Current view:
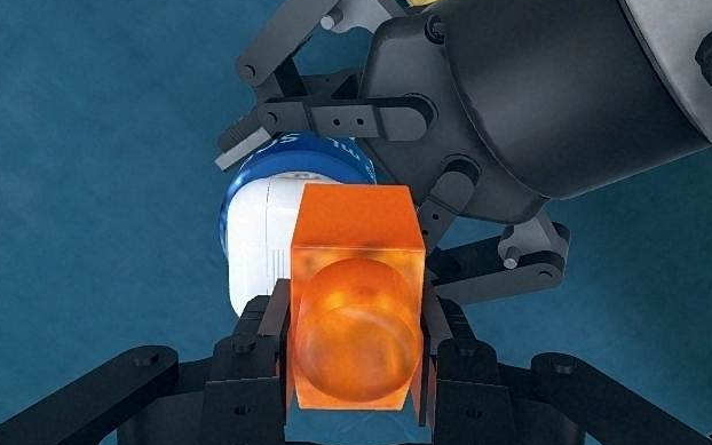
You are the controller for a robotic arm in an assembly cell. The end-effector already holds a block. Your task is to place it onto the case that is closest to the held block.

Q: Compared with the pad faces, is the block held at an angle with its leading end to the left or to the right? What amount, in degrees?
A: 0°
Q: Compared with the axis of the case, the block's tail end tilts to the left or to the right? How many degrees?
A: 0°
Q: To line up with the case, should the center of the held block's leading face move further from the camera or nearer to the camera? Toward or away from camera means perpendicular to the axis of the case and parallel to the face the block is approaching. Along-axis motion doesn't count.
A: further
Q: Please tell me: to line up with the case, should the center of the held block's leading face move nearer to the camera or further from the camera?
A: further
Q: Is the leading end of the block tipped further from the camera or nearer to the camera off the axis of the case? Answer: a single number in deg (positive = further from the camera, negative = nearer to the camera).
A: -2
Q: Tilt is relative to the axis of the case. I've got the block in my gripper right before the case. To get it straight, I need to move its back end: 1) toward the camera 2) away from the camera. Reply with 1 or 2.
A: 1
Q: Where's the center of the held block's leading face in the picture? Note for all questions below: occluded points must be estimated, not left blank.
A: (353, 280)
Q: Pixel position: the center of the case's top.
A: (294, 269)
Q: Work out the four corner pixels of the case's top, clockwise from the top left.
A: (239, 207), (349, 211), (345, 327), (242, 324)
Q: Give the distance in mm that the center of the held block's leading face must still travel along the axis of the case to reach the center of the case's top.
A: 12 mm
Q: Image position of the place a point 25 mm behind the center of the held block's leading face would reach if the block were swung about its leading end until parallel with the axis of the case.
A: (353, 324)
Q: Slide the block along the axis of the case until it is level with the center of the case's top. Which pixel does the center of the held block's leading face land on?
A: (353, 262)
